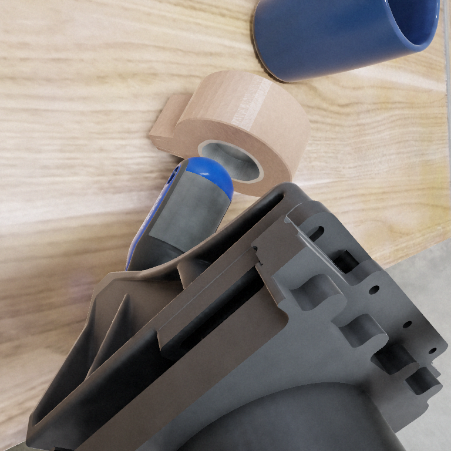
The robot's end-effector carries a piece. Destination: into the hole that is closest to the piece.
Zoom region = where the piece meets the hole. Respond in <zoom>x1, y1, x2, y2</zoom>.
<zoom>110, 70, 310, 270</zoom>
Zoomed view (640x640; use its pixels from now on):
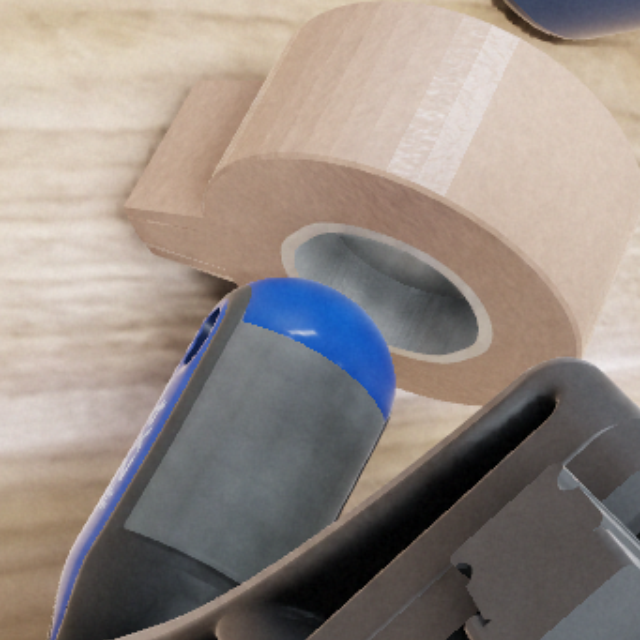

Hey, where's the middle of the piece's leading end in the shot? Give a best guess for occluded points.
(333, 304)

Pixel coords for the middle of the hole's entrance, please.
(385, 297)

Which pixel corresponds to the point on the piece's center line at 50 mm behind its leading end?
(192, 566)

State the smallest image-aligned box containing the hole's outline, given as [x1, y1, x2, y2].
[294, 232, 478, 355]

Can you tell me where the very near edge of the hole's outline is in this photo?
(409, 253)

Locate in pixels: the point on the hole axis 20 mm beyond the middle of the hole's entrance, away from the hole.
(339, 394)

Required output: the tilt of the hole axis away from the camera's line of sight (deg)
63 degrees

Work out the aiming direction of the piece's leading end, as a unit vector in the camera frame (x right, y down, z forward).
[0.42, -0.85, 0.31]

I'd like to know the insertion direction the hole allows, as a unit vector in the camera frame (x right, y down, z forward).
[0.40, -0.87, 0.31]

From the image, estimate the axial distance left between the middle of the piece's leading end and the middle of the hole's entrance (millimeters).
8.5 mm

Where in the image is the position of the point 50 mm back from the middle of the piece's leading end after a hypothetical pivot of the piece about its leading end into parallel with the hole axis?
(200, 570)

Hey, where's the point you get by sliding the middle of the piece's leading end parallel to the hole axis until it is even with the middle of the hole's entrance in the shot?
(353, 263)

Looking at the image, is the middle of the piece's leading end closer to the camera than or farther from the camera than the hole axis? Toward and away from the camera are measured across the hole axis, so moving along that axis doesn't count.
Closer

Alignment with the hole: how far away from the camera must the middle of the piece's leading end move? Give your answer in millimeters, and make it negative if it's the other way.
5.8

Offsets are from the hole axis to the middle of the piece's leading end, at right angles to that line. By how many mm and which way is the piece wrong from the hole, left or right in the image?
7.5 mm left

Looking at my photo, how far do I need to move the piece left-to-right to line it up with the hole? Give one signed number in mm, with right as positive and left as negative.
+7.5 mm

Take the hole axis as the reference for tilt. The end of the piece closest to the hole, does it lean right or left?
It leans right.
